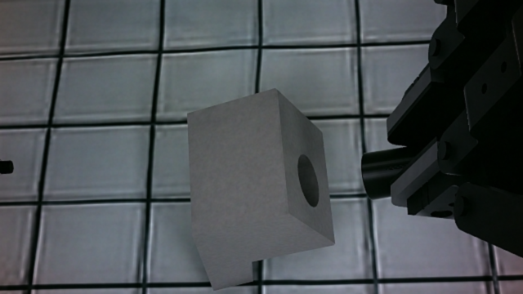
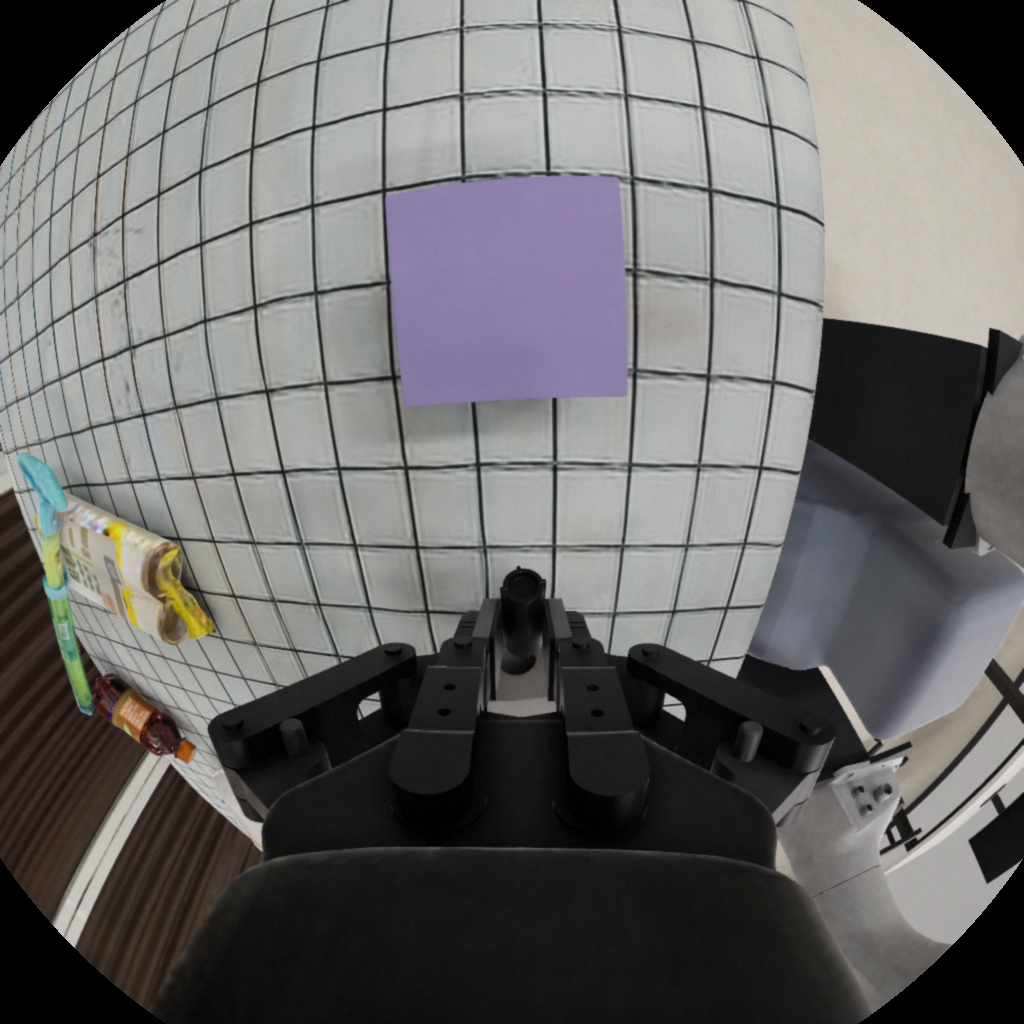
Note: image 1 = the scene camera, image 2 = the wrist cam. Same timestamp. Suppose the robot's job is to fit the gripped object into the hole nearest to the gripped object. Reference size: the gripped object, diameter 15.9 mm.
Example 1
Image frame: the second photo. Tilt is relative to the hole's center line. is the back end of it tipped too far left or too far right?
right
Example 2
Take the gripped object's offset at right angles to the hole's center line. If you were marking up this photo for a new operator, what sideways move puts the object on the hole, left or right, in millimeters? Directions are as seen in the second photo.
Left, 4.2 mm
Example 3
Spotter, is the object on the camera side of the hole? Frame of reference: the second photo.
Yes
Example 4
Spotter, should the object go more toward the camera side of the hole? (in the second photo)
No
